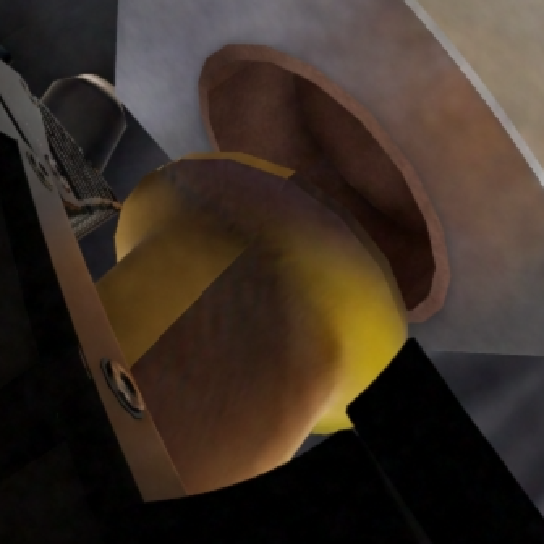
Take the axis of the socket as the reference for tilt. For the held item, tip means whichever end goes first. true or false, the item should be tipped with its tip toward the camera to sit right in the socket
true
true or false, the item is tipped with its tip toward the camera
false
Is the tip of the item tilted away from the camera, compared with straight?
Yes
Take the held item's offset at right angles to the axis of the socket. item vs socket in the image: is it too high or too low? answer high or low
low
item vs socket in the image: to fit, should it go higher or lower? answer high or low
high
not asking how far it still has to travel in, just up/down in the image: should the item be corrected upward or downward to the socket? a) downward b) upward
b
